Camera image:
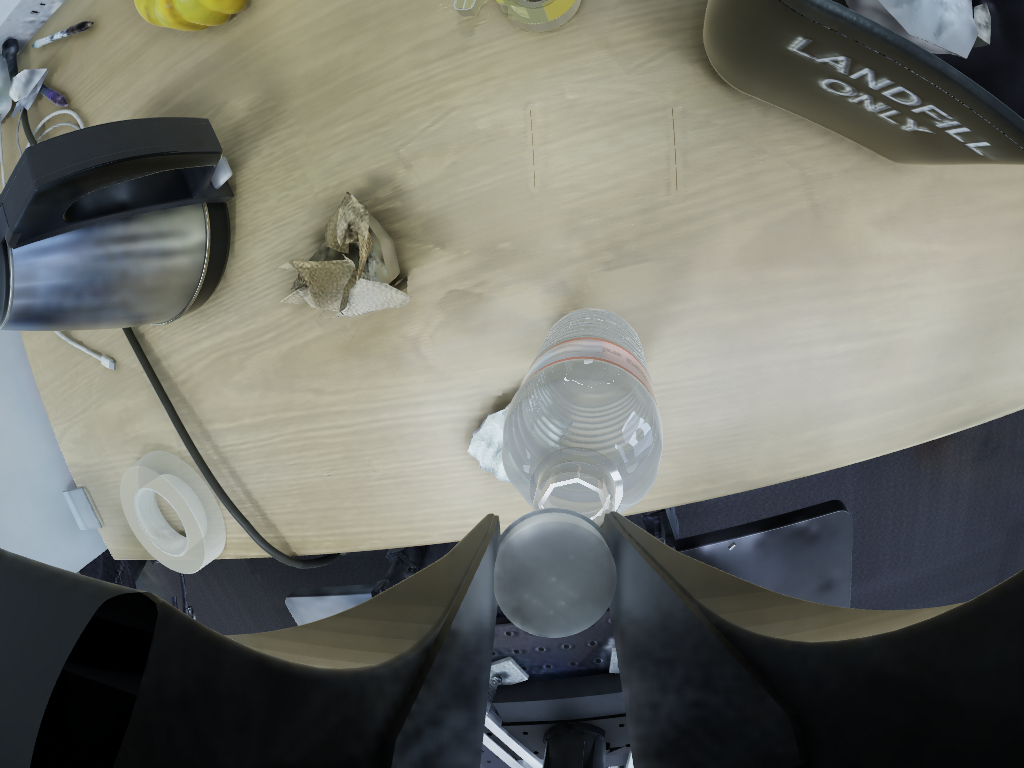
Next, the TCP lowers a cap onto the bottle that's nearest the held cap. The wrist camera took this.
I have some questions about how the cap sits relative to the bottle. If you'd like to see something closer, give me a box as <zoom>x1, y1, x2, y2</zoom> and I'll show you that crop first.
<zoom>380, 360, 650, 630</zoom>
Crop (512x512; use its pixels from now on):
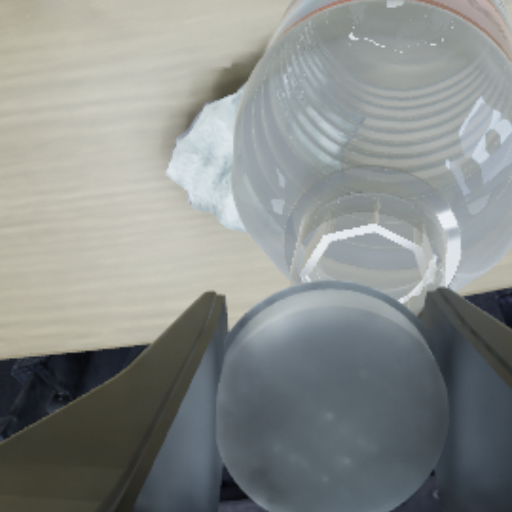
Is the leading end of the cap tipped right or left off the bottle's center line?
left
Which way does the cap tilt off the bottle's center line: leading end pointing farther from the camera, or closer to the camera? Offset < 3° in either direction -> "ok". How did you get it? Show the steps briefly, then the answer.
Leading end at [327, 393]
10 mm back along its center line: [331, 417]
If it were straight, that would be at [318, 445]
The difference has a component of 25.3 px closer to the camera
At about 6.57 px/mm, that's 25.3 / 6.57 = 3.9 mm
Its rear end leans asin(3.9 / 10) = 23° that way, so its leading end points farther from the camera
Answer: farther
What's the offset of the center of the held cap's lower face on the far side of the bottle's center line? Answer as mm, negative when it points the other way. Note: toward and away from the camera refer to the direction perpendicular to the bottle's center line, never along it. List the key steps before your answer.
Leading end at [327, 393], bottle at [367, 282]
Gap along the axis ≈ 39.3 mm
Pushed straight on, it lands at [354, 240]
Its miss has a component of 39.7 px closer to the camera
Scale that way ≈ 5.41 px/mm
Offset = 39.7 / 5.41 = 7.3 mm
Answer: -7.3
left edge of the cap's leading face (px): [211, 377]
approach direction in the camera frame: [0.18, -0.30, 0.94]
